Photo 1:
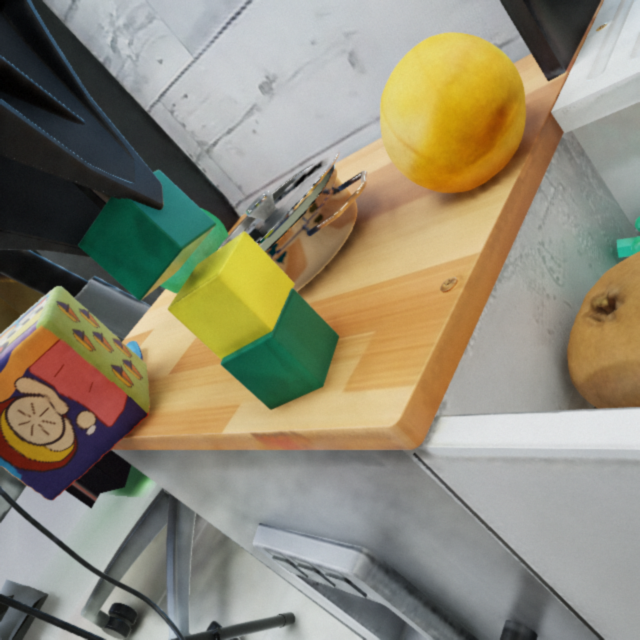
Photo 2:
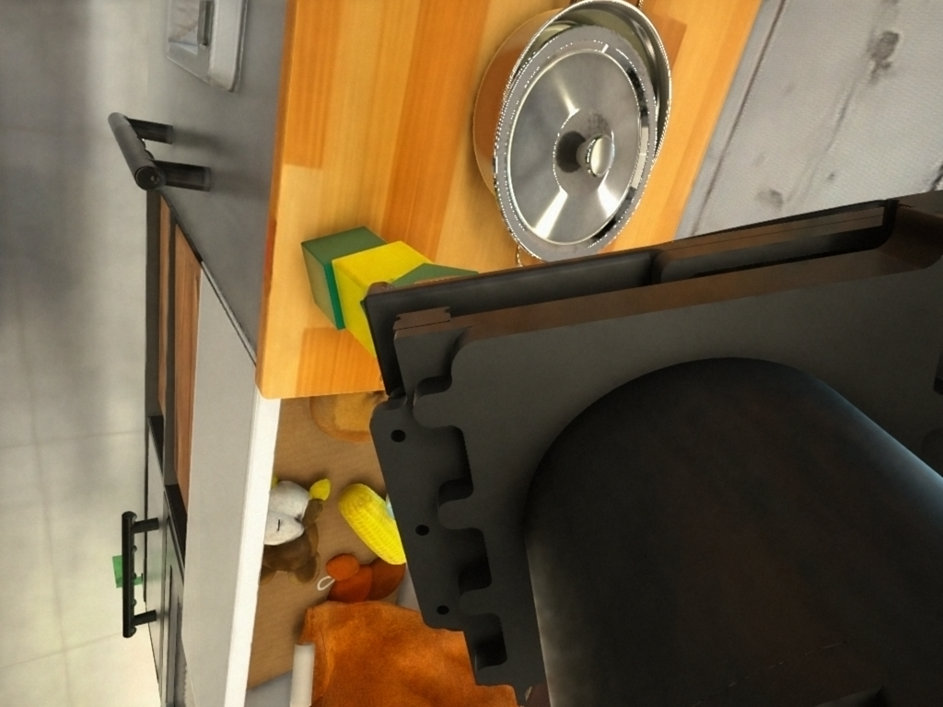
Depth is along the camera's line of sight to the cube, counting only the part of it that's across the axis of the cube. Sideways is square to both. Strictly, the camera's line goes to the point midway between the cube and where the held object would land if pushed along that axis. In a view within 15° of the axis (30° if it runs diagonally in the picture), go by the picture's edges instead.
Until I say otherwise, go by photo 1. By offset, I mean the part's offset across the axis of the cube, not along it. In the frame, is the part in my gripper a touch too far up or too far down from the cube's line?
down

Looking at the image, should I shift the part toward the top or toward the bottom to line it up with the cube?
Shift it toward the top of the image.

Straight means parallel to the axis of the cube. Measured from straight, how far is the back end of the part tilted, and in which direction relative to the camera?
15°, away from the camera
